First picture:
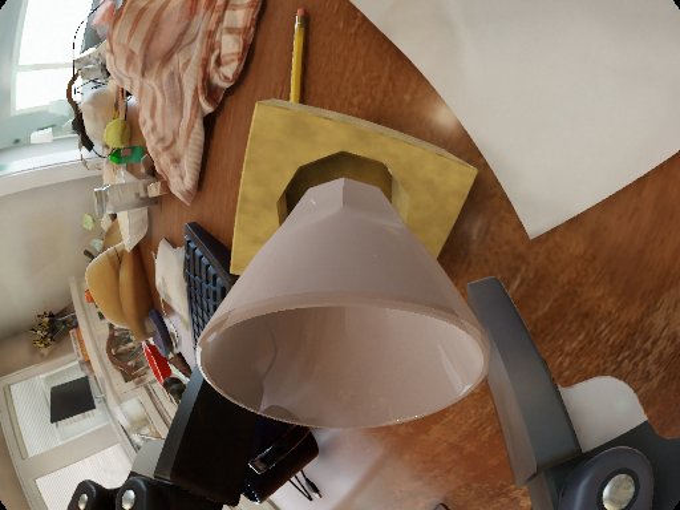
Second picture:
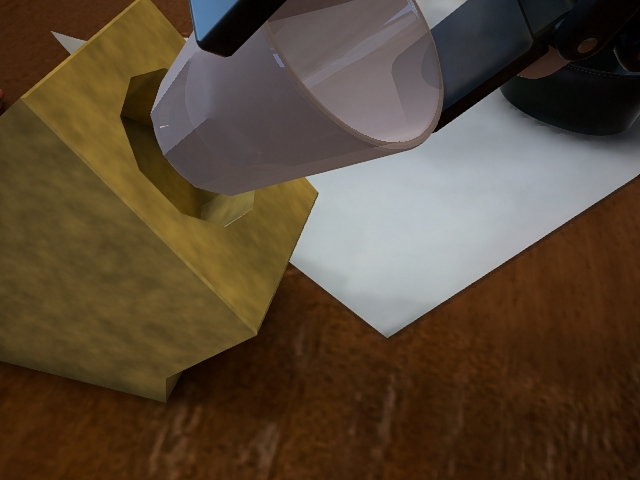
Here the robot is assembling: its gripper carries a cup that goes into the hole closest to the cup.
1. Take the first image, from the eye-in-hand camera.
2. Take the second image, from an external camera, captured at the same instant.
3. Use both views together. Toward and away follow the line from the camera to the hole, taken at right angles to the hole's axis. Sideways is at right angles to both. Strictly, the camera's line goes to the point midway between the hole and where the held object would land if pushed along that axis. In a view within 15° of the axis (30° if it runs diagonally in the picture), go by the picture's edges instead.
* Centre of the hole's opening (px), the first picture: (343, 218)
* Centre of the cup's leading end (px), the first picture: (344, 224)
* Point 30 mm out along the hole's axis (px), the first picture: (353, 267)
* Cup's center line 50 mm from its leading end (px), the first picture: (343, 361)
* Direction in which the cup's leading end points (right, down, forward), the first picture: [0.01, -0.65, 0.76]
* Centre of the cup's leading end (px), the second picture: (207, 135)
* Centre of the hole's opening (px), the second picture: (194, 145)
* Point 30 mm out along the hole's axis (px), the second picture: (272, 90)
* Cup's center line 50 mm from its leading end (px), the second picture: (334, 42)
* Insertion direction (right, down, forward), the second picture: [-0.74, 0.40, 0.54]
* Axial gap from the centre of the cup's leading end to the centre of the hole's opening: 6 mm
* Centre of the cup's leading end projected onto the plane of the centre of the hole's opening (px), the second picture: (193, 144)
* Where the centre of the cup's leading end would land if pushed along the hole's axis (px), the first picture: (343, 217)
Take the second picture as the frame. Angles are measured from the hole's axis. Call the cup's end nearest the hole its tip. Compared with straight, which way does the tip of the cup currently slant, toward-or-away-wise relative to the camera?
Away from the camera
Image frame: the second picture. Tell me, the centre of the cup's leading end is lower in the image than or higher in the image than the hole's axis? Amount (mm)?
0 mm
